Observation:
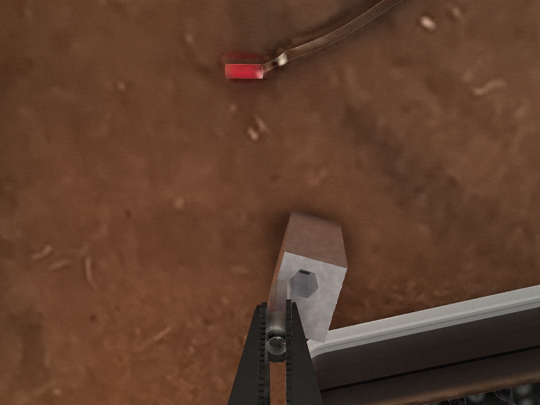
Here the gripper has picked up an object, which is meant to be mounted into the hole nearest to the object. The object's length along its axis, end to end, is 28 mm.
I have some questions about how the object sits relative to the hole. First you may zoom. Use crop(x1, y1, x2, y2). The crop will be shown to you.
crop(210, 220, 350, 360)
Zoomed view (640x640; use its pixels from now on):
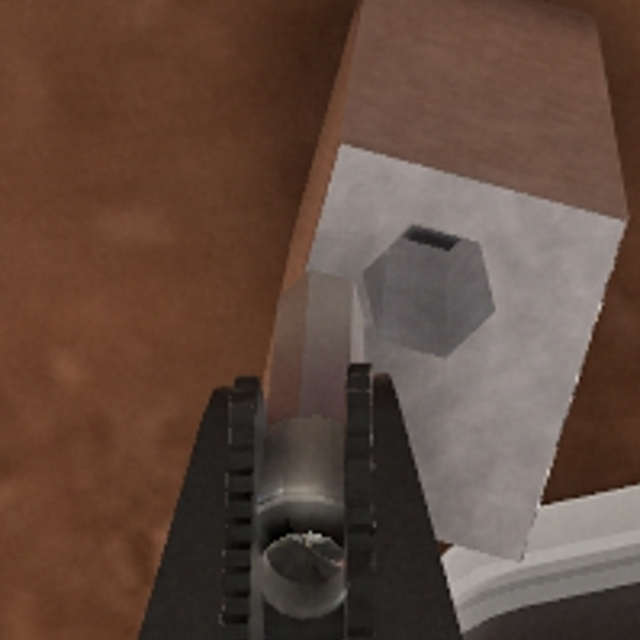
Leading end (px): x=321, y=309
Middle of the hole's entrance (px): x=428, y=291
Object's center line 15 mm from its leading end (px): x=314, y=435
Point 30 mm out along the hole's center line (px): x=416, y=547
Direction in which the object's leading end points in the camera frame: [0.04, -0.24, 0.97]
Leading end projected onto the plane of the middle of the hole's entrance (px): x=328, y=263
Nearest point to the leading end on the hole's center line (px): x=426, y=339
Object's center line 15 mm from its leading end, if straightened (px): x=302, y=430

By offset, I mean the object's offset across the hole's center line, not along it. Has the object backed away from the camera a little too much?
No

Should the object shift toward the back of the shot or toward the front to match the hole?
Toward the back

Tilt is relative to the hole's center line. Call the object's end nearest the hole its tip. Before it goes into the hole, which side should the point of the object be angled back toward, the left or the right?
It should be angled back toward the right.
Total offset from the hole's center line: 6 mm
